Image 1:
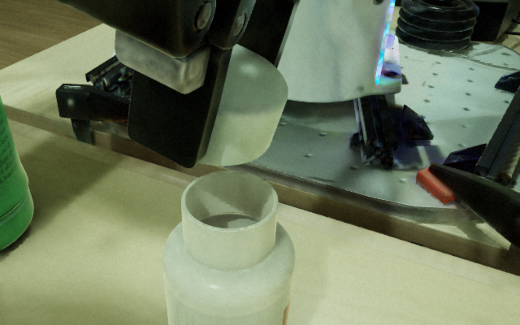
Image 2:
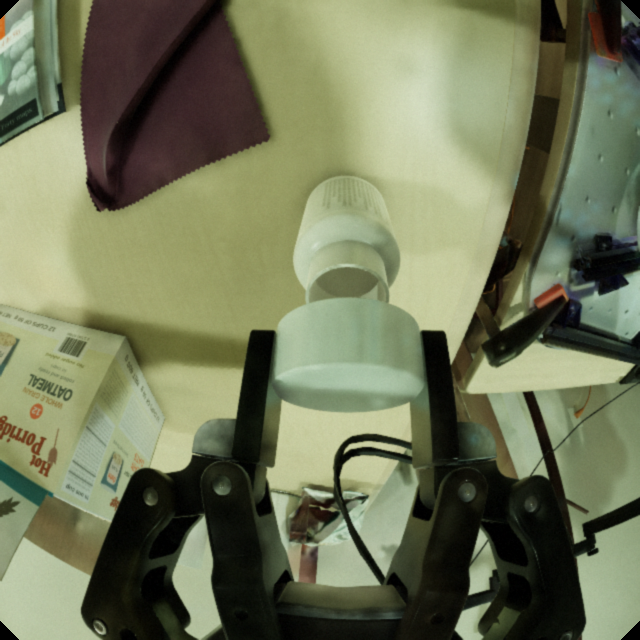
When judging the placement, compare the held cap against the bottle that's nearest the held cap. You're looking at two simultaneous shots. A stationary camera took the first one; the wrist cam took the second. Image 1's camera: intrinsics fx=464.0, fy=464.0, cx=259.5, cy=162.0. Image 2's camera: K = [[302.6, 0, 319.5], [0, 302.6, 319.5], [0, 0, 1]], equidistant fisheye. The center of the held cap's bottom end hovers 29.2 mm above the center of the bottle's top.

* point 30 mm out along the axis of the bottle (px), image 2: (347, 358)

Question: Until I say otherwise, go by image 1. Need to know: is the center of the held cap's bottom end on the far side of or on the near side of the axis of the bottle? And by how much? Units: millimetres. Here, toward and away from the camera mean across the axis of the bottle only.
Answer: far side, 3.9 mm

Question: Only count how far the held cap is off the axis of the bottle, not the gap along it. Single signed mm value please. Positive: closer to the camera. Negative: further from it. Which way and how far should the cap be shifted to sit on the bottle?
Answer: 3.9
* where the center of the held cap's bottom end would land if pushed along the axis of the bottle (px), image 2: (347, 281)

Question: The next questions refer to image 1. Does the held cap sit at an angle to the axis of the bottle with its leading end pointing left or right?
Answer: left

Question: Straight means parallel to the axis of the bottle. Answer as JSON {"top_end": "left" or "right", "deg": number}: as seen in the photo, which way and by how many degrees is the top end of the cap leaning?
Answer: {"top_end": "right", "deg": 14}
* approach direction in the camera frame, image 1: [-0.04, 0.83, 0.56]
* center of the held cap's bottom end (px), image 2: (348, 338)
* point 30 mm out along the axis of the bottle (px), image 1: (230, 123)
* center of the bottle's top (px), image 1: (230, 198)
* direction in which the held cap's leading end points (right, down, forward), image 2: [0.05, -0.86, 0.52]

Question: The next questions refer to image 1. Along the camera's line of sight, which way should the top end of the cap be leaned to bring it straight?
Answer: Away from the camera
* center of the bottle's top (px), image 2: (347, 299)
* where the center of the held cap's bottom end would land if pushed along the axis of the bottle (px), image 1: (207, 191)
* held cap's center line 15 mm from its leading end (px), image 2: (347, 384)
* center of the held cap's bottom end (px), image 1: (205, 119)
